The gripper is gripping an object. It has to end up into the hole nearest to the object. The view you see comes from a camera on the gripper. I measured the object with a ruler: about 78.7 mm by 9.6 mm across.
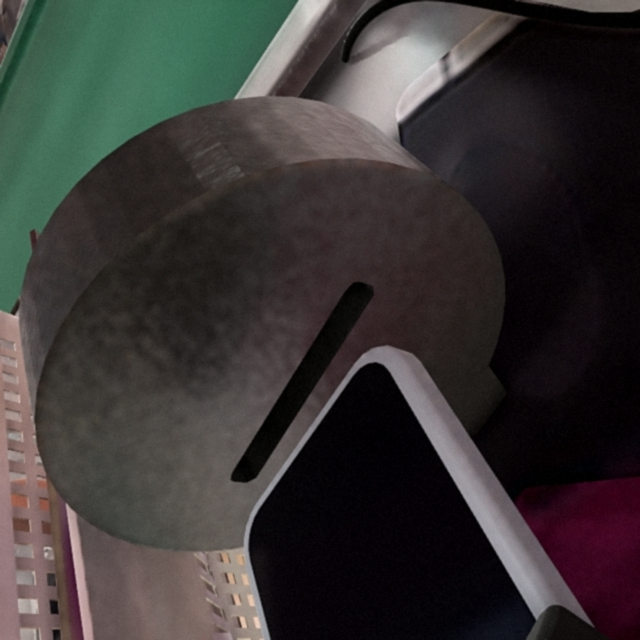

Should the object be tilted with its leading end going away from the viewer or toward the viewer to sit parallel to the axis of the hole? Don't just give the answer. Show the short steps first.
If it were straight, the object would be seen about 52° from end-on
It's seen about 49° from end-on
Its tail end leans 52 - 49 = 3° toward the viewer, so its leading end points away from the viewer
So: Toward
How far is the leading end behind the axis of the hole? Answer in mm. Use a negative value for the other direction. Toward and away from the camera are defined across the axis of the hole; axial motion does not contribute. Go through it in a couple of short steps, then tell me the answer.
Leading end at [313, 438], hole at [298, 389]
Gap along the axis ≈ 23.1 mm
Pushed straight in, it lands at [282, 384]
Its miss has a component of 13.0 px toward the viewer
Scale that way ≈ 2.24 px/mm
Offset = 13.0 / 2.24 = 5.8 mm
So: -5.8
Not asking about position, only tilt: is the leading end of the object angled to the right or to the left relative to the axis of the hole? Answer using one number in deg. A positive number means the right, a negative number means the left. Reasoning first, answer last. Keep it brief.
Leading end at [313, 438]
50 mm back along its center line: [379, 600]
If it were straight, that would be at [402, 595]
The difference has a component of 22.0 px to the left
At about 4.59 px/mm, that's 22.0 / 4.59 = 4.8 mm
Its tail end leans asin(4.8 / 50) = 6° that way, so its leading end points to the right
So: 6
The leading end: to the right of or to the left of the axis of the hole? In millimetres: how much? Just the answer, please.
Left, 3.3 mm
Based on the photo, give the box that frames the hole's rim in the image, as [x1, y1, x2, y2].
[233, 283, 372, 481]
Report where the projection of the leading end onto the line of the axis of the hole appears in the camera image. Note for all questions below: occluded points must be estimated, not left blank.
[329, 443]
